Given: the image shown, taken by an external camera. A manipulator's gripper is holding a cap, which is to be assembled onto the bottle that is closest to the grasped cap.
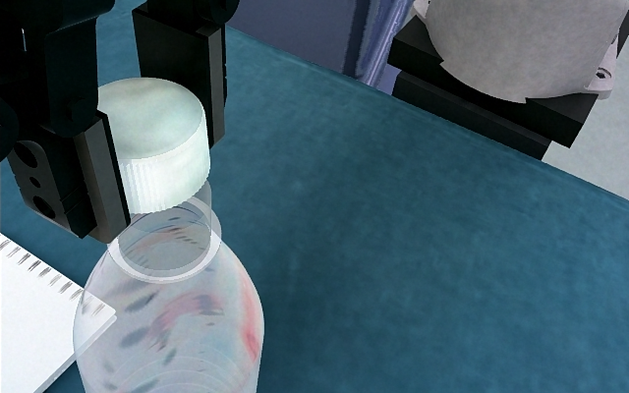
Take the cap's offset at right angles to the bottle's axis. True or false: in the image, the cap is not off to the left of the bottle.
False

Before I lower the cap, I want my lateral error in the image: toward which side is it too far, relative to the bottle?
The left.

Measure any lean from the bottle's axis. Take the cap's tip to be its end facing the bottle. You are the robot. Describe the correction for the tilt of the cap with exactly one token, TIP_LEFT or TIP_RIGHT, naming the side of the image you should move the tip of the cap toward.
TIP_LEFT

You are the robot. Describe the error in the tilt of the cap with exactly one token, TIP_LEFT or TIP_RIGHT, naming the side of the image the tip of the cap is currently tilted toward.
TIP_RIGHT

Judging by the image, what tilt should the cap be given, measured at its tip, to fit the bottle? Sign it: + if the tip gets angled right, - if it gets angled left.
-4°

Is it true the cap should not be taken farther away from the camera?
Yes

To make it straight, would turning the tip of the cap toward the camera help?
No
